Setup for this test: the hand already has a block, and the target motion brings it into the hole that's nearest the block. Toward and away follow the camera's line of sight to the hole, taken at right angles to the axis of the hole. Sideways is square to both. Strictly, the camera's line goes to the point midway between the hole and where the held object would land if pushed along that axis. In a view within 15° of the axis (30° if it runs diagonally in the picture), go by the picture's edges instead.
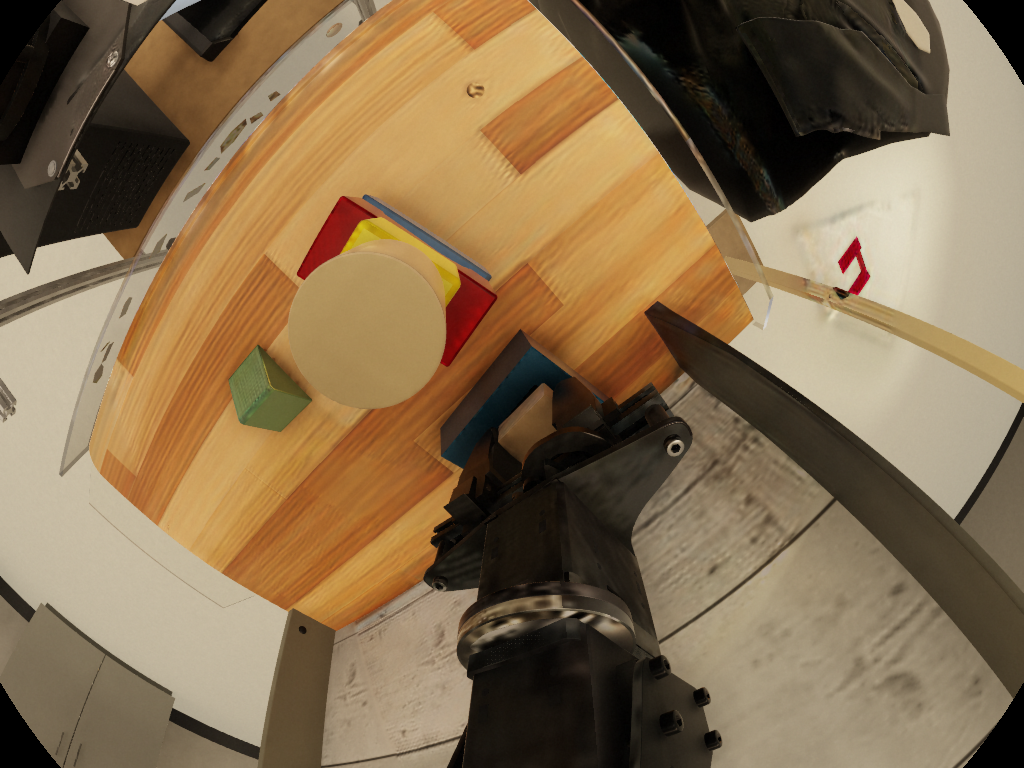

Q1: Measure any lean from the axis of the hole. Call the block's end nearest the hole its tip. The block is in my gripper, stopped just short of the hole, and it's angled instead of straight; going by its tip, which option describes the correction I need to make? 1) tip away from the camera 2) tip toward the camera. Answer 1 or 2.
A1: 2

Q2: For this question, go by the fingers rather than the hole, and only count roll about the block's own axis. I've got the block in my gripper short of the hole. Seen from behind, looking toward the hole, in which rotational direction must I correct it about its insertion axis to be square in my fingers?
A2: Clockwise

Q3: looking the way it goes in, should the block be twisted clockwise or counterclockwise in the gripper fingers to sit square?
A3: clockwise

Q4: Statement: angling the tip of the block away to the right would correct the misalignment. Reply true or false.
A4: false

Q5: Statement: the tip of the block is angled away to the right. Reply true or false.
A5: true

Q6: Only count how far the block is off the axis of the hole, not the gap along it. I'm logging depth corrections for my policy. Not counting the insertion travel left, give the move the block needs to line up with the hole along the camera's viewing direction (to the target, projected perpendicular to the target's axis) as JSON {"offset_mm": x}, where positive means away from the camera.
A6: {"offset_mm": 3.4}

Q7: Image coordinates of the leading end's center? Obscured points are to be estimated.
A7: [544, 425]

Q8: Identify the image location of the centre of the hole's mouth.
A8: [538, 427]

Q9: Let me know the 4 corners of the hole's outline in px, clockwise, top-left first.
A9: [534, 384], [584, 419], [541, 466], [490, 436]

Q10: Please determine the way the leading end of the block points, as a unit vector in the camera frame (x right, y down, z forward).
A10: [0.03, -0.38, 0.92]
